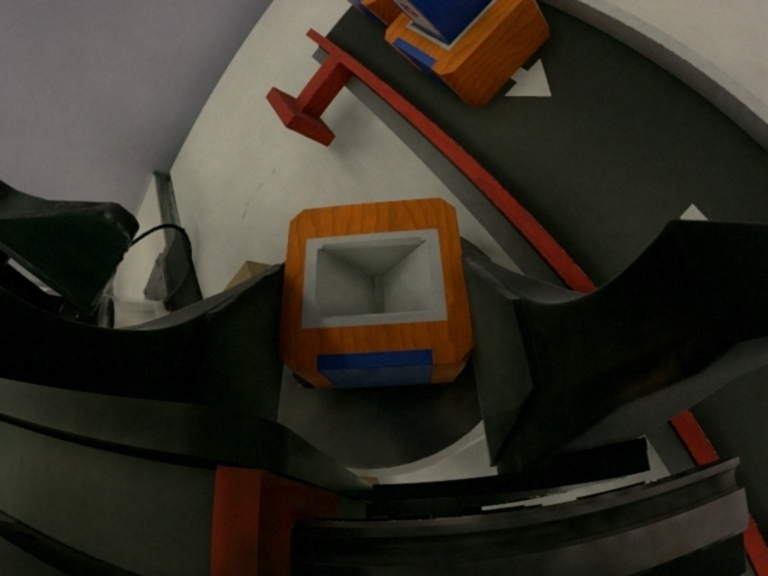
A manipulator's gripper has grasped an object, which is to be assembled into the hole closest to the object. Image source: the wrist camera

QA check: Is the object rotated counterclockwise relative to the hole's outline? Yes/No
Yes
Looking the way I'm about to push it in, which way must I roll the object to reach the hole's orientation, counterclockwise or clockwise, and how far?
Clockwise, 5.0°.
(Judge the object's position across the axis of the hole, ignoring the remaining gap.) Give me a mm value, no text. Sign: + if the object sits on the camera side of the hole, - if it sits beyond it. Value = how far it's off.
4
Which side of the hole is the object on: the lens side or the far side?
the lens side
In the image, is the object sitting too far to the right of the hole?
Yes
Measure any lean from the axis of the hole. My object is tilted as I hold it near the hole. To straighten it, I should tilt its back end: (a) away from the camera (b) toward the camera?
a
